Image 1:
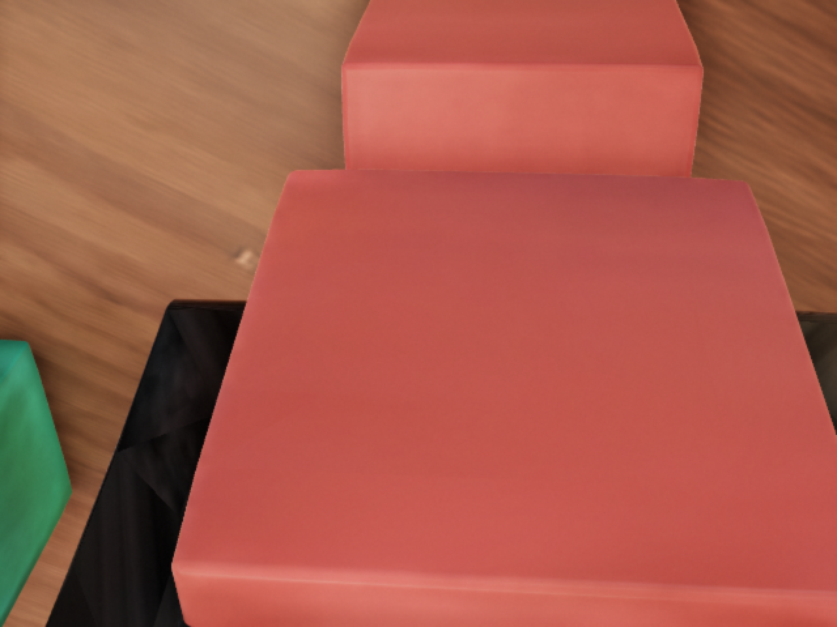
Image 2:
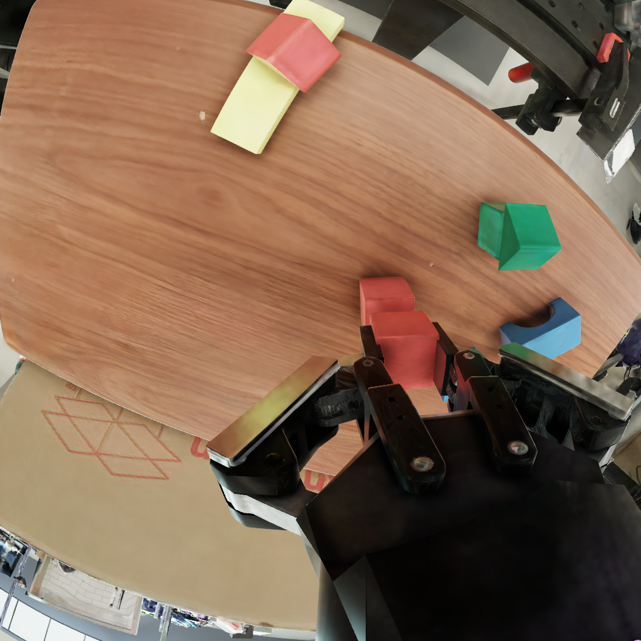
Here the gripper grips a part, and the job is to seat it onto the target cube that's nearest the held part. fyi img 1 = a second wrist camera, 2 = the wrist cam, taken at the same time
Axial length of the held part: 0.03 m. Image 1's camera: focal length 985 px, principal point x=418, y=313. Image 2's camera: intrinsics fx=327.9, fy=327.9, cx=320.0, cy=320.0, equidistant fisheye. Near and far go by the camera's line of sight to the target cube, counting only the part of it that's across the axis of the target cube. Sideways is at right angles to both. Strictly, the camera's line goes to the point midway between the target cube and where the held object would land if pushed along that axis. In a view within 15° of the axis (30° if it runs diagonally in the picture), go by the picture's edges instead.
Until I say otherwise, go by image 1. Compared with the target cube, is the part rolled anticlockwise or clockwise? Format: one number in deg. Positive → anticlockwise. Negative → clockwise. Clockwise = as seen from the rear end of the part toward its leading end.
-1
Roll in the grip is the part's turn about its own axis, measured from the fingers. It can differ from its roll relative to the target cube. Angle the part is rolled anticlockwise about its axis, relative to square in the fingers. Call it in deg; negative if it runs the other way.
0
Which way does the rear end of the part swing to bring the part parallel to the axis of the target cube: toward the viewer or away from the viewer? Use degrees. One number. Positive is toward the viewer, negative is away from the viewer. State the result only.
8
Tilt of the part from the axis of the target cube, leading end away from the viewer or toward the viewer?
toward
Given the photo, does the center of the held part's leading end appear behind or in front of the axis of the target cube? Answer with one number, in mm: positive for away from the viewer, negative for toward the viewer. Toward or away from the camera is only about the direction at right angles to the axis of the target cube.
-0.3
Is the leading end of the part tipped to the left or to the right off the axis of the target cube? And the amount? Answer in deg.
1° left
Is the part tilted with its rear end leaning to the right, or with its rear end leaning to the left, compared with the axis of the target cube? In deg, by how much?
1° right
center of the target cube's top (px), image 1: x=513, y=231
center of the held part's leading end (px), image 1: x=504, y=334
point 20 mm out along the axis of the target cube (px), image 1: x=510, y=374
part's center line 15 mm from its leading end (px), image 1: x=504, y=502
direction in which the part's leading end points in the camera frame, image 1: [0.06, -0.67, 0.74]
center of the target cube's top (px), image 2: x=389, y=320
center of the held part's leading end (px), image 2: x=395, y=335
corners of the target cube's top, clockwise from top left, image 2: x=364, y=299, x=415, y=296, x=412, y=340, x=365, y=343
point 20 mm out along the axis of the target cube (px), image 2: x=396, y=339
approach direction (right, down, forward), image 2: [0.00, -0.50, 0.86]
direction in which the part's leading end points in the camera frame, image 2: [0.03, -0.38, 0.93]
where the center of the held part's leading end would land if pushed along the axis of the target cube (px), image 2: x=390, y=321
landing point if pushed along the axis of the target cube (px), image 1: x=507, y=228
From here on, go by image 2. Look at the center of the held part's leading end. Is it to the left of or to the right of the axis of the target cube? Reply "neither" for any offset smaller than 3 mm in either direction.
neither
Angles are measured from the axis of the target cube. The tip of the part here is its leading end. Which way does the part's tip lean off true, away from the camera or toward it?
Away
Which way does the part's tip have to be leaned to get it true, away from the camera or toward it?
Toward
